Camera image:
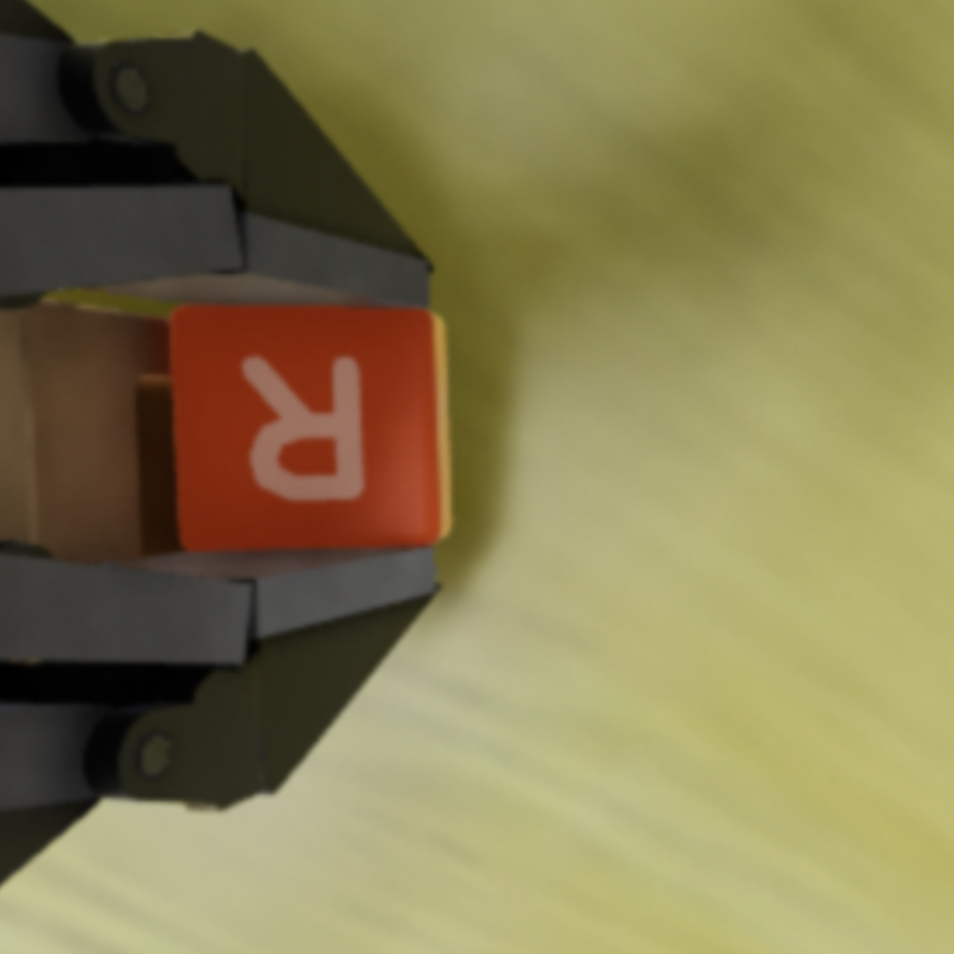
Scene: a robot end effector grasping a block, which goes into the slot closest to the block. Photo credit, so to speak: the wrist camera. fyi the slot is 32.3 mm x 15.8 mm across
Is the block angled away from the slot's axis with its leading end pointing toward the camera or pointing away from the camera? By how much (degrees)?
Toward, 11.9 degrees
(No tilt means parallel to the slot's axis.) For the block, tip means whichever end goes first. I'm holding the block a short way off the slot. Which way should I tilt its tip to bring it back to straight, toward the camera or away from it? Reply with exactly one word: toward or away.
away
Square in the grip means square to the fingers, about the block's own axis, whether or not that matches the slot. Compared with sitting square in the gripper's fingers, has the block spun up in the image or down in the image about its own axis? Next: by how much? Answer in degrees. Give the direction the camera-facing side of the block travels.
Down, 0.4 degrees
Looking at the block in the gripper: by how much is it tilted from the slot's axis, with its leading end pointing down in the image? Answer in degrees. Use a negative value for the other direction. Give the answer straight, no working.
0.6
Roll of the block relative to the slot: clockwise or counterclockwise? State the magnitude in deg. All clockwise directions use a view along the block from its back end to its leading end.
Counterclockwise, 0.4 degrees
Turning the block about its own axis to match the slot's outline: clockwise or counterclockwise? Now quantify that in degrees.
Clockwise, 0.4 degrees
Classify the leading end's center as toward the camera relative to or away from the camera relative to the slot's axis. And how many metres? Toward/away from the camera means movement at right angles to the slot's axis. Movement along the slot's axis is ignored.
Away, 0.0012 m
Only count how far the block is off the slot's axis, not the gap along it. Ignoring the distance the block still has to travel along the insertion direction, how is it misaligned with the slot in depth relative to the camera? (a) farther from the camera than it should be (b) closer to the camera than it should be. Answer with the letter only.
a
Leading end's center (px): (188, 429)
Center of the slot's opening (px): (176, 503)
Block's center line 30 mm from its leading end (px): (434, 426)
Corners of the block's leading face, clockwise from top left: (163, 303), (200, 313), (211, 543), (175, 554)
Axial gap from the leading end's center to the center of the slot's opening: 0.0012 m
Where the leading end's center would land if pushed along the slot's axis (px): (179, 429)
